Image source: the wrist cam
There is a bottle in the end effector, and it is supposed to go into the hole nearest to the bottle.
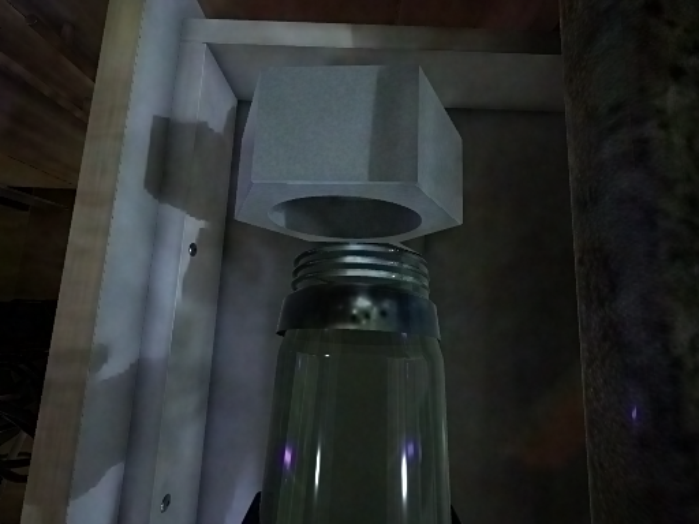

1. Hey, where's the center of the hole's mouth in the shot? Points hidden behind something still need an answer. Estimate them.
(345, 222)
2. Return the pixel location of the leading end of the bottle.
(360, 267)
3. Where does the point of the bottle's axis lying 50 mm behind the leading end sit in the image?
(355, 382)
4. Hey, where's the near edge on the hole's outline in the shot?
(343, 195)
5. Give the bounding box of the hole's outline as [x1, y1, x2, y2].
[268, 195, 421, 238]
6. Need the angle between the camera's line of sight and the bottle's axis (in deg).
72.2 degrees
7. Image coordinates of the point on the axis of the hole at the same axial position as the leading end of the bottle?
(343, 265)
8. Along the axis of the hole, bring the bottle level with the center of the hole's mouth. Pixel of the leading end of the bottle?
(361, 226)
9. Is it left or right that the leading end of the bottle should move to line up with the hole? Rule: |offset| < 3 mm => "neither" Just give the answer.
Left
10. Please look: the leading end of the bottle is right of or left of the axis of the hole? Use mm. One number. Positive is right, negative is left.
+7.9
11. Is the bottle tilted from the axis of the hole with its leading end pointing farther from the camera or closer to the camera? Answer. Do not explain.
Farther
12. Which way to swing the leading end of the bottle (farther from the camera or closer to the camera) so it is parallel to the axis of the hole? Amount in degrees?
Closer, 10.7 degrees
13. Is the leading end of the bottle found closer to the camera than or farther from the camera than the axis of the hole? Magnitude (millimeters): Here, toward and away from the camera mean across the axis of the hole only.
Hard to tell from this view: somewhere between 1.0 mm farther and 11.0 mm farther. A closer look or another angle would help.
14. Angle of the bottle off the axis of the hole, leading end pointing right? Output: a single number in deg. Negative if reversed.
+0.5
